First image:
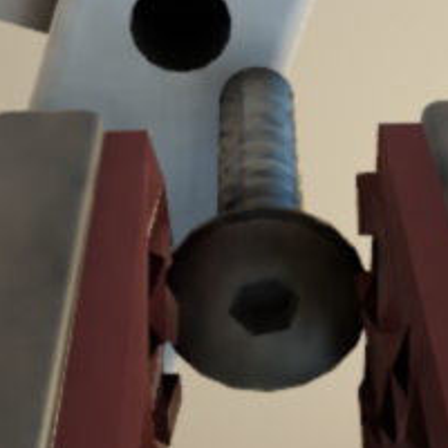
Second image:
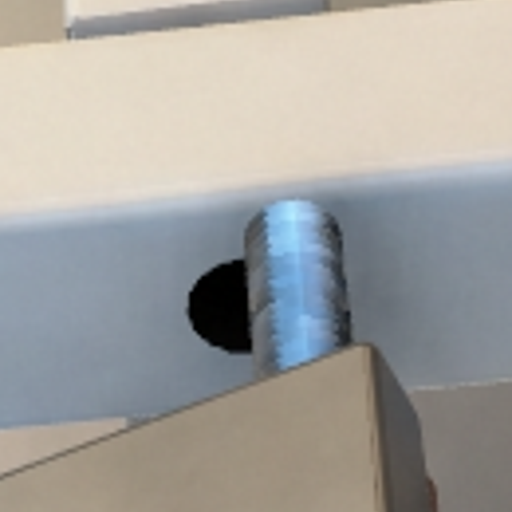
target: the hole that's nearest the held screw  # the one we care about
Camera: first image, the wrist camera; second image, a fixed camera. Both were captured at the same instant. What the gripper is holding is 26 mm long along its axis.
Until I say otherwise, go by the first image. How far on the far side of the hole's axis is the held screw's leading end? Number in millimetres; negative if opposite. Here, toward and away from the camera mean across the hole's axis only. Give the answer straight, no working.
4
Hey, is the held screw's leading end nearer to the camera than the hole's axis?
No
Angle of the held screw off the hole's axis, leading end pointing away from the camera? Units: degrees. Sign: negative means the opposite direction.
0
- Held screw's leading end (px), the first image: (256,97)
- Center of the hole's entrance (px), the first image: (180,25)
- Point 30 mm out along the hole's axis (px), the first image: (165,258)
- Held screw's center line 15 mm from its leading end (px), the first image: (260,205)
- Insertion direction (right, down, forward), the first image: [-0.02, -0.46, 0.89]
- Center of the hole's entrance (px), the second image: (249,306)
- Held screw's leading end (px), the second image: (291,230)
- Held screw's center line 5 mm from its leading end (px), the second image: (298,296)
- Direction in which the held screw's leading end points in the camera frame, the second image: [-0.01, -0.62, 0.79]
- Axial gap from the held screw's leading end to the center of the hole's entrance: 2 mm
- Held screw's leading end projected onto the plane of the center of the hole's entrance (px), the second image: (289,210)
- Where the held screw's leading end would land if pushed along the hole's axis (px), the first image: (256,87)
